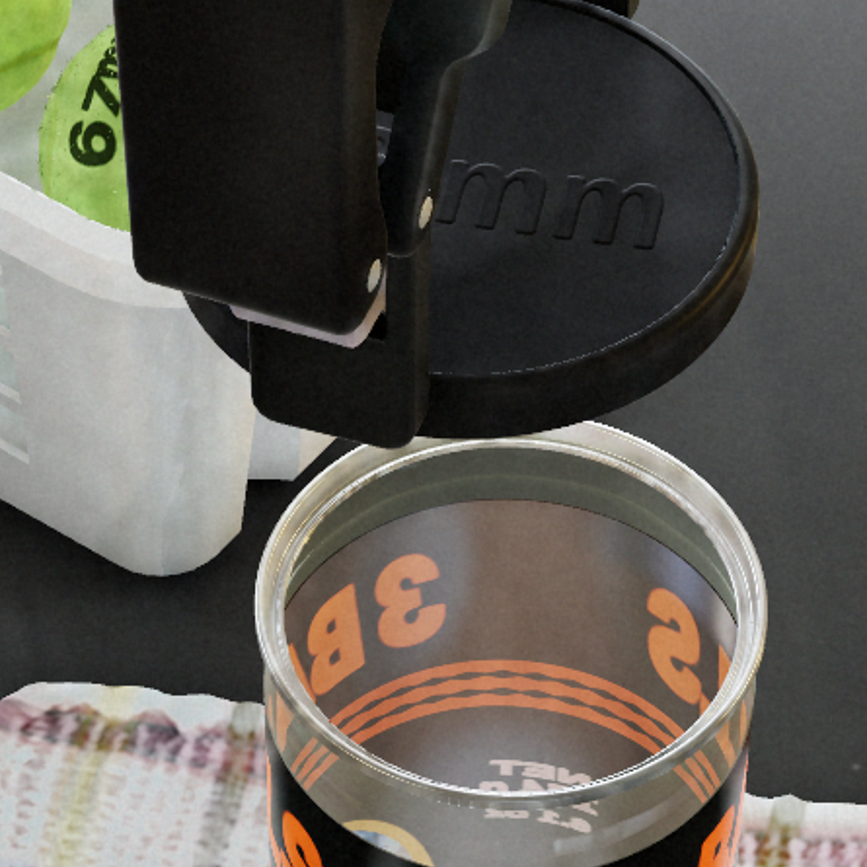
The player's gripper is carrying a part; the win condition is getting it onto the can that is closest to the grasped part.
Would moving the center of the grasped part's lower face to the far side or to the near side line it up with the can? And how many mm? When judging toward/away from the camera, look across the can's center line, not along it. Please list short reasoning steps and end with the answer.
Lower end at [462, 225], can at [511, 597]
Gap along the axis ≈ 71.8 mm
Pushed straight on, it lands at [454, 574]
Its miss has a component of 21.3 px to the far side
Scale that way ≈ 5.19 px/mm
Offset = 21.3 / 5.19 = 4.1 mm
Answer: Near side, 4.1 mm
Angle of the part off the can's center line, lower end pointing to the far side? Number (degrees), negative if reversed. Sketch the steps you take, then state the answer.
Lower end at [462, 225]
10 mm back along its center line: [463, 171]
If it were straight, that would be at [463, 171]
The difference has a component of 0.4 px to the far side
At about 5.26 px/mm, that's 0.4 / 5.26 = 0.1 mm
Its back end leans asin(0.1 / 10) = 1° that way, so its lower end points to the near side
Answer: -1
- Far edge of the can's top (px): [516, 408]
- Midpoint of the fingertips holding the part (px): [459, 261]
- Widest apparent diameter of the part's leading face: 588 px
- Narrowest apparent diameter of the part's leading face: 411 px
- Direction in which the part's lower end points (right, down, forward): [-0.02, 0.66, 0.75]
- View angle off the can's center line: 40 degrees
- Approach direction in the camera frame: [-0.03, 0.66, 0.75]
